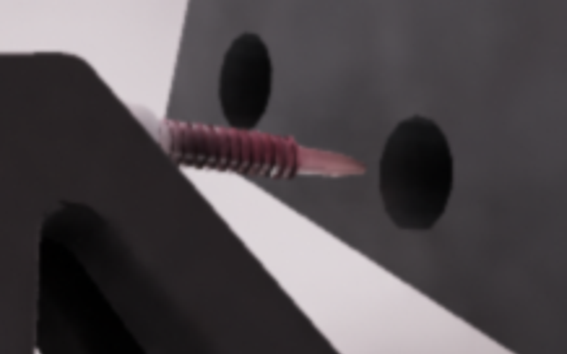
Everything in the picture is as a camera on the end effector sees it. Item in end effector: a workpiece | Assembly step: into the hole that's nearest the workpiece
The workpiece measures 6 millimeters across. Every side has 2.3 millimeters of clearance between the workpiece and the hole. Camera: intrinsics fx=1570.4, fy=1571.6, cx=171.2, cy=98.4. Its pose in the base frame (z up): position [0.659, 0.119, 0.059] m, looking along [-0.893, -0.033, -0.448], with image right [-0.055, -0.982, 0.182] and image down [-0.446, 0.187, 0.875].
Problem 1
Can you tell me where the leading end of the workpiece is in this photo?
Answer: [365, 168]

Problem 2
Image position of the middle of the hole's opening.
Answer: [414, 174]

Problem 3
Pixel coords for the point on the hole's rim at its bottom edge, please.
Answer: [411, 234]

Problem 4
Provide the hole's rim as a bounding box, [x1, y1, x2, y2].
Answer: [379, 116, 452, 233]

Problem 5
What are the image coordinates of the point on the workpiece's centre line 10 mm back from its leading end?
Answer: [271, 156]

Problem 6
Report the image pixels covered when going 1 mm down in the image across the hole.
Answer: 11.2

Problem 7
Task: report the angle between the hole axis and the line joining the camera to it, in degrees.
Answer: 52

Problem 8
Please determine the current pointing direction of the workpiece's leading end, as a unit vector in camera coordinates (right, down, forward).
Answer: [0.87, 0.13, 0.47]

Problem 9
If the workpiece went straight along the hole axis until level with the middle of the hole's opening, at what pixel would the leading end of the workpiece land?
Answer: [399, 170]

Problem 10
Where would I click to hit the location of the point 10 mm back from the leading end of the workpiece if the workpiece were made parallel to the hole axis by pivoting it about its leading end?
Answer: [272, 162]

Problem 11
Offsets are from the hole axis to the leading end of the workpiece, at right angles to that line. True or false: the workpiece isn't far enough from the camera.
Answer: False

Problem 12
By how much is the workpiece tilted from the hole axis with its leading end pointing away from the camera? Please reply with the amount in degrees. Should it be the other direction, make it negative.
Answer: -1

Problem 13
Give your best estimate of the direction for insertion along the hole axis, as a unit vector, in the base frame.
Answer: [-0.51, -0.86, 0.00]

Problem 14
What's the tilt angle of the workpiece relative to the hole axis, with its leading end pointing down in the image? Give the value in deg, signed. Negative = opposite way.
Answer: 3

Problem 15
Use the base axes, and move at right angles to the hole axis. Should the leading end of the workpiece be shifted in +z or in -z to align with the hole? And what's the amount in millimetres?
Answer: 1.4 mm +z
